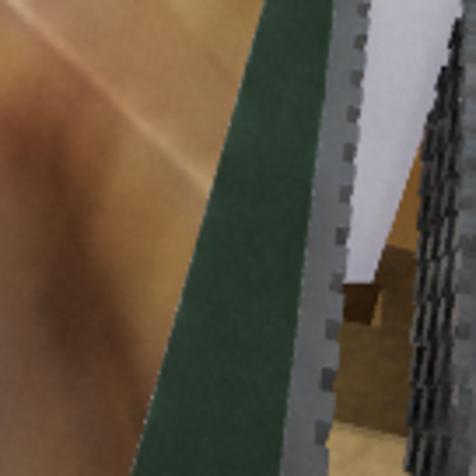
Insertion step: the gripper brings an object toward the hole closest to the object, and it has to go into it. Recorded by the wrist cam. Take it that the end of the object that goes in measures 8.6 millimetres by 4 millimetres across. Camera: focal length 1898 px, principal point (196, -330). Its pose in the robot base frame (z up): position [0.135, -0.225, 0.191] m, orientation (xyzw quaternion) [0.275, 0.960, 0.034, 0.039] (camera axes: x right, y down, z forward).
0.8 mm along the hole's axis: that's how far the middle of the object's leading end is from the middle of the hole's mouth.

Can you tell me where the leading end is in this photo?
(335, 269)
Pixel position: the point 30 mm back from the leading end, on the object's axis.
(400, 22)
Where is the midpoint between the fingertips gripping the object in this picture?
(398, 37)
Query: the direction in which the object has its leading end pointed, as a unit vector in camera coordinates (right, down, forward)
[-0.16, 0.88, 0.44]
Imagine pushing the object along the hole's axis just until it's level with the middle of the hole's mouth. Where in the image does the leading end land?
(334, 275)
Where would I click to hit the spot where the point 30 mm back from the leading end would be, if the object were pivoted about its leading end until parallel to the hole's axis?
(405, 24)
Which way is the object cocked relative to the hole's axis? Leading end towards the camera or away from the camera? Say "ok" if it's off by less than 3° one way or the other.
ok
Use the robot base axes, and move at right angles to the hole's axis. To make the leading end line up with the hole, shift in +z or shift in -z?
+z
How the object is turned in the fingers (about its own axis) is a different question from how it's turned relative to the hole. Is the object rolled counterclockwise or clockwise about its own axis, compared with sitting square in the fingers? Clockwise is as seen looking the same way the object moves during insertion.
Counterclockwise
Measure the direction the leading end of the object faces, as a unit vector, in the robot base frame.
[0.64, 0.68, -0.35]
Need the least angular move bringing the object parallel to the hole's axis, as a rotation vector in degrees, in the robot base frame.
[0, 0, -1]
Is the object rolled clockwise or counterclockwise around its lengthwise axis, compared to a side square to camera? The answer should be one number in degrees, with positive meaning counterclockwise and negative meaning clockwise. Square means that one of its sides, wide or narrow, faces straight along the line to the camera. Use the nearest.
20
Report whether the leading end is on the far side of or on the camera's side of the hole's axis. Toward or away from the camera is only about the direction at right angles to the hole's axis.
Far side
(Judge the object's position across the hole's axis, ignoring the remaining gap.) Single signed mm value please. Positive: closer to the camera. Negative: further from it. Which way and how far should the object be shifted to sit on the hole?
3
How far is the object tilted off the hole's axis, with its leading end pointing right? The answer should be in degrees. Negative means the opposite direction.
1
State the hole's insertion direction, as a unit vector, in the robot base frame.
[0.65, 0.67, -0.36]
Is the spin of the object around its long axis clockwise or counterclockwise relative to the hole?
Counterclockwise
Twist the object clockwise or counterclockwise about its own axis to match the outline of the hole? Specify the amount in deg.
Clockwise, 14°
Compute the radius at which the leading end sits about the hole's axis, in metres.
0.003 m
